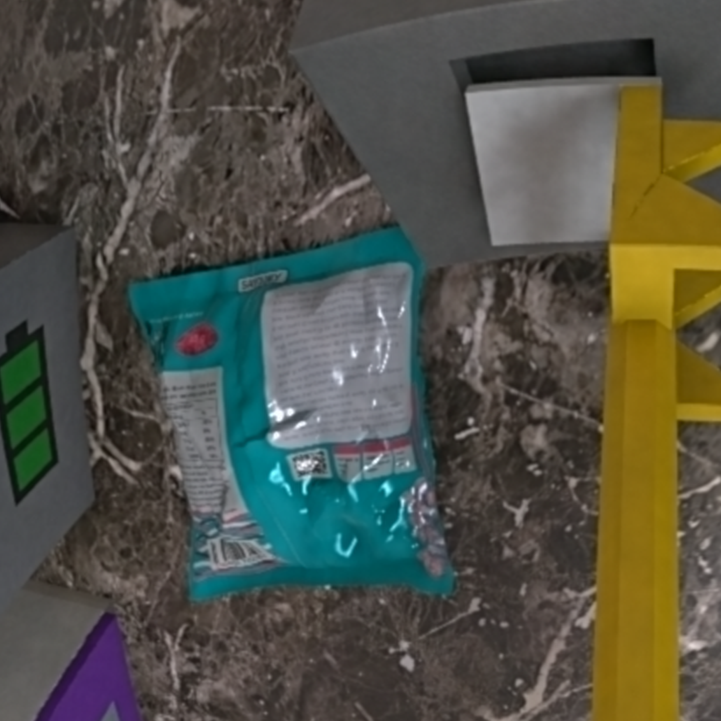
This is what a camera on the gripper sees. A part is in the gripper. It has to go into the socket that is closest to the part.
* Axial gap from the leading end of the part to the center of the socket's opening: 10.2 mm
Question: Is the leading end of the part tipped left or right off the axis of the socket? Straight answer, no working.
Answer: Right
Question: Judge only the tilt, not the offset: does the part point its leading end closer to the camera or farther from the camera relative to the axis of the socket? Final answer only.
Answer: Farther
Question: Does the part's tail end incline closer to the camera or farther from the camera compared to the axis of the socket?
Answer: Closer
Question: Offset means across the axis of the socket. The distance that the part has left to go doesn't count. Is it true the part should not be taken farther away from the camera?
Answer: Yes
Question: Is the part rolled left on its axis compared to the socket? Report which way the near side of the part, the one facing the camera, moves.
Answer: No
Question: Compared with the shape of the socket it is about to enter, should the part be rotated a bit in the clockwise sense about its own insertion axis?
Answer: No
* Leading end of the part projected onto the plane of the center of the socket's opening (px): [570, 128]
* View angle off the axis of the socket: 47.3 degrees
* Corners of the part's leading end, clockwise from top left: [467, 85], [661, 76], [657, 232], [494, 236]
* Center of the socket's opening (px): [564, 113]
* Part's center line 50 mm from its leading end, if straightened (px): [568, 347]
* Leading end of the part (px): [569, 159]
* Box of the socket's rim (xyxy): [447, 37, 661, 180]
